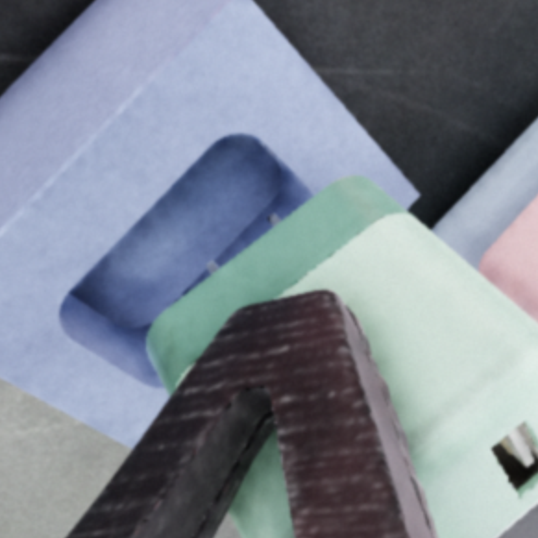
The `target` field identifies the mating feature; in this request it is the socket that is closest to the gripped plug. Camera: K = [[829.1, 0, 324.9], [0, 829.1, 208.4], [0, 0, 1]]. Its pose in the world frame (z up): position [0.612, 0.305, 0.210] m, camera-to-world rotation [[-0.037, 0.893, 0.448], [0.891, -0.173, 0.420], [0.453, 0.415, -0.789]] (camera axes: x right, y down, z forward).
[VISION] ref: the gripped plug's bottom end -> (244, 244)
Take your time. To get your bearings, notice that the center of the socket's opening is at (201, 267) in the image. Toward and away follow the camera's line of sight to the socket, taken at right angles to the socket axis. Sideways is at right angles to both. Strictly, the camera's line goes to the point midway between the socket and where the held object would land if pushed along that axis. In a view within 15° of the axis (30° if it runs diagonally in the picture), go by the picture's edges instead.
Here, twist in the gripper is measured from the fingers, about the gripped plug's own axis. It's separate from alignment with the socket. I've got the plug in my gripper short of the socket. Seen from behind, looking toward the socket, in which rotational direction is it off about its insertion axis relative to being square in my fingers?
Clockwise

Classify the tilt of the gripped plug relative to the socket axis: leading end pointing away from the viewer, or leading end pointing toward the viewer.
toward

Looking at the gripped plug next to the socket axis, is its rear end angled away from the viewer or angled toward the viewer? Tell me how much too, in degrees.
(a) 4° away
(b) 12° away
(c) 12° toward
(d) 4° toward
a

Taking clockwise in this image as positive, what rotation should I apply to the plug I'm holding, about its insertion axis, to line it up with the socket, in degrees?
-10°

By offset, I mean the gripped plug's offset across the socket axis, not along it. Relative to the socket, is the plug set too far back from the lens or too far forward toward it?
Too far forward toward the lens, 2.5 mm.

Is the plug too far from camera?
No

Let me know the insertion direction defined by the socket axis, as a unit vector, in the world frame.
[0.00, 0.00, -1.00]

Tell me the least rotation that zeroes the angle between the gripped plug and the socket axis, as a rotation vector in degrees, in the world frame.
[1, -4, 0]

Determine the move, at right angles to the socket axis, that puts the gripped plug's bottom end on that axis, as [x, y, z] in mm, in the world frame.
[6.3, -5.6, 0.0]

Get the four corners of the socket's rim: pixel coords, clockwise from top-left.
(238, 117), (341, 220), (169, 399), (41, 320)

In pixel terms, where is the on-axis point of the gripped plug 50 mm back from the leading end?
(405, 448)

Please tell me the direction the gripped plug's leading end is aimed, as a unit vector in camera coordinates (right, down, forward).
[-0.47, -0.47, 0.75]

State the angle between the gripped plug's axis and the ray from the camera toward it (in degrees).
39°

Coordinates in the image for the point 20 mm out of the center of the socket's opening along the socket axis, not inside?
(244, 327)

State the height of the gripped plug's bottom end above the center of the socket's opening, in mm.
6.0 mm

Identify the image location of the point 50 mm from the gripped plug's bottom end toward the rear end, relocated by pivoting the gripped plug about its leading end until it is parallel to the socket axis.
(401, 432)

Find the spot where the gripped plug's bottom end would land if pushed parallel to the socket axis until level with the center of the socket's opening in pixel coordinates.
(231, 229)

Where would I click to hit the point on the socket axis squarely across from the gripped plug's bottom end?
(213, 283)
